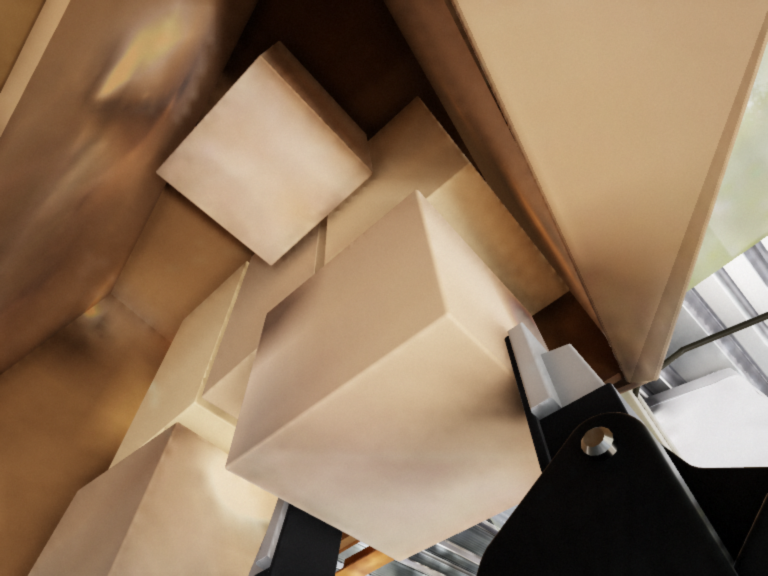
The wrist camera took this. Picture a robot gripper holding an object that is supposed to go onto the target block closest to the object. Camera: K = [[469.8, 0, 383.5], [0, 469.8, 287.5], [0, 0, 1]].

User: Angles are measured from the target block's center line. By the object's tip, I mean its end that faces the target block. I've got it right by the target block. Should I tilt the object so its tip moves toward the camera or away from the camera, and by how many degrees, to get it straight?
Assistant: Tip away from the camera, 2°

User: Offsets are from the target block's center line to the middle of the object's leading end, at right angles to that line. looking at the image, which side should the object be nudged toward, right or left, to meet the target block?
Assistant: right

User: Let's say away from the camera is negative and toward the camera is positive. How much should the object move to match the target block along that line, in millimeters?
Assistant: +3.2 mm

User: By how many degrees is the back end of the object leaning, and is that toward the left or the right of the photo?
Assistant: 2°, toward the left.
